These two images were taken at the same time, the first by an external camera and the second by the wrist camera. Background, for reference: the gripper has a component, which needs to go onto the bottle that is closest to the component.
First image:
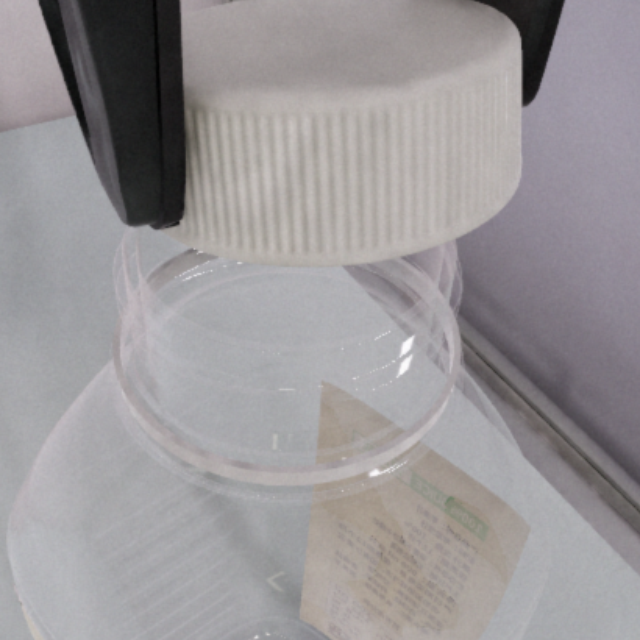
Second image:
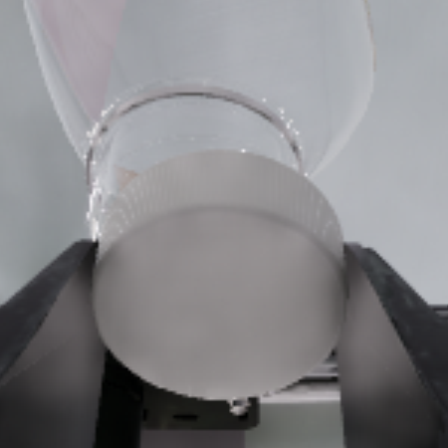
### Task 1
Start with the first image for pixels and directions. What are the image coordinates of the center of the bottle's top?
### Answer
(289, 233)
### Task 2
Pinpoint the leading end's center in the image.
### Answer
(327, 166)
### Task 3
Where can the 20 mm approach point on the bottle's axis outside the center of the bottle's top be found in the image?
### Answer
(292, 70)
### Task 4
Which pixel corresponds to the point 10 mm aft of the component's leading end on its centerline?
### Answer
(322, 81)
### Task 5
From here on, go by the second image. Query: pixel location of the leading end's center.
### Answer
(221, 254)
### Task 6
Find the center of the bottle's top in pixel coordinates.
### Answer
(190, 237)
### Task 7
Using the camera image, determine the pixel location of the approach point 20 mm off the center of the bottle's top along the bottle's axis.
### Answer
(185, 323)
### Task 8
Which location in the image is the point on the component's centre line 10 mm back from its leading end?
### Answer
(220, 290)
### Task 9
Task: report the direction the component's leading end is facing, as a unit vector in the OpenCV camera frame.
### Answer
[0.04, -0.54, 0.84]
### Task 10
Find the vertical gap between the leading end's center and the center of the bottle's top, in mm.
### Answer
6.0
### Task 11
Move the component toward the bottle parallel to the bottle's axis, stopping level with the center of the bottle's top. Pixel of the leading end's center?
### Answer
(222, 229)
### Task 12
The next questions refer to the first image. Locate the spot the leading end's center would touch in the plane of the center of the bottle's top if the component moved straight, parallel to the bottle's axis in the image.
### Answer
(325, 210)
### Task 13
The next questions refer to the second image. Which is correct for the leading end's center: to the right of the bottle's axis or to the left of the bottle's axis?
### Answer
Right
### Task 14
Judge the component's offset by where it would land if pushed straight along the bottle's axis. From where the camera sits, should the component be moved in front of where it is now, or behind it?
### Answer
behind
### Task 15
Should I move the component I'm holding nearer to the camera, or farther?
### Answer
I should move it farther.
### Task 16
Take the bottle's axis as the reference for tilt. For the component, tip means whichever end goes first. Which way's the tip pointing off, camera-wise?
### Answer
Away from the camera.
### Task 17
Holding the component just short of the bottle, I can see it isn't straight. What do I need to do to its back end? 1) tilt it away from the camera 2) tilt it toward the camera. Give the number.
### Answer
1
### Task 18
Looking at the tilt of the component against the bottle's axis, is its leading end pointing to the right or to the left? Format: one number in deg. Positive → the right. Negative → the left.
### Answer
1
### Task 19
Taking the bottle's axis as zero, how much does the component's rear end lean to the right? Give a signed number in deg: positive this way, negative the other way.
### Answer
-1
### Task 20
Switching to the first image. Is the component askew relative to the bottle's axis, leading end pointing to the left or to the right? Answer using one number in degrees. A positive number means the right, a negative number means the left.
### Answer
5
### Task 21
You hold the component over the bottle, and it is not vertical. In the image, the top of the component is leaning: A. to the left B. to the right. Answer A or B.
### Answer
A
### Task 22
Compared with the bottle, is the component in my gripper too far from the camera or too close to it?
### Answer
It's too far from the camera.
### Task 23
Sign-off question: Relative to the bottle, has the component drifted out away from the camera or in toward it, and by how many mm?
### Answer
Out away from the camera, 4.6 mm
